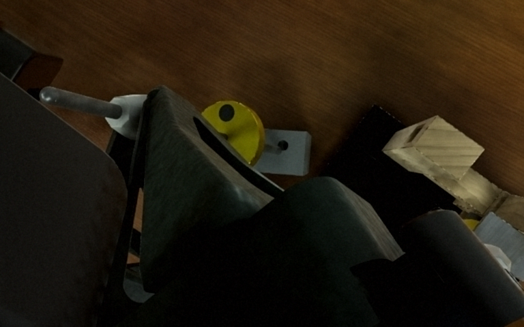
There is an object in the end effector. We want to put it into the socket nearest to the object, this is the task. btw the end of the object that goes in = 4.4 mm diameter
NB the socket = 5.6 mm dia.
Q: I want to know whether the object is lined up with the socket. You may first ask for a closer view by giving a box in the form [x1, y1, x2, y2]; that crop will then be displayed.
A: [220, 100, 320, 200]
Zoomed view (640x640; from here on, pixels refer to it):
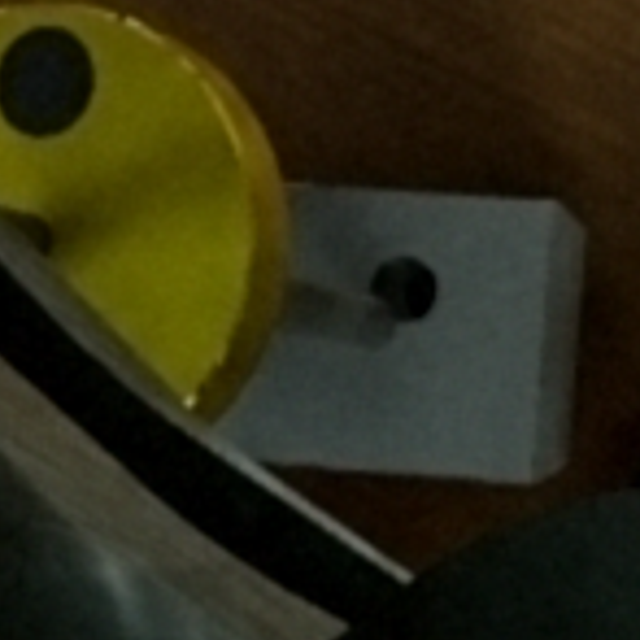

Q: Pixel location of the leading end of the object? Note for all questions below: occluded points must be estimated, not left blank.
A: (386, 329)

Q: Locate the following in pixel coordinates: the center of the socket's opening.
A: (403, 289)

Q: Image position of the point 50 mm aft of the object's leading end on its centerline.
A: (126, 266)

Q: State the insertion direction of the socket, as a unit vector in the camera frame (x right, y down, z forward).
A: [0.16, -0.01, 0.99]

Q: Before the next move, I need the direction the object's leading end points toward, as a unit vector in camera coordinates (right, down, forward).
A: [0.38, 0.06, 0.92]

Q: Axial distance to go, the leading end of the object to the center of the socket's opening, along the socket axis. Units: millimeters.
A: Hard to tell when looking along the axis: probably 0 to 19 mm. A side view would help.

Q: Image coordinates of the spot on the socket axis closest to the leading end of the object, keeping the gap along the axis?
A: (401, 289)

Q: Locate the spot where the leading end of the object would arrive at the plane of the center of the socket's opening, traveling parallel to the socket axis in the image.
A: (389, 329)

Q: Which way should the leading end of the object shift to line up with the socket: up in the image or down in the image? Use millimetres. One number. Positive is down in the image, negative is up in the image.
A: -3

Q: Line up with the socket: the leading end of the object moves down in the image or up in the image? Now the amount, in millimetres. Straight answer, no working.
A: up, 3 mm

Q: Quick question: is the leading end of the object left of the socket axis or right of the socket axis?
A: left

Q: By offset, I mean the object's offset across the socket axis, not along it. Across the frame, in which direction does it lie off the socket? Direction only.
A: left

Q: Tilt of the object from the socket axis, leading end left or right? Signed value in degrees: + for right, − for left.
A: +13.3

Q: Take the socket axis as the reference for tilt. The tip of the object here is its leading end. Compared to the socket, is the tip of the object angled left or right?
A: Right.

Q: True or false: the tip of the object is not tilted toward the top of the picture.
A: True

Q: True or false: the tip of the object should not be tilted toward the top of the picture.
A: False

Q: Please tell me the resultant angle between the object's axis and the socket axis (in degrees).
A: 14.0 degrees
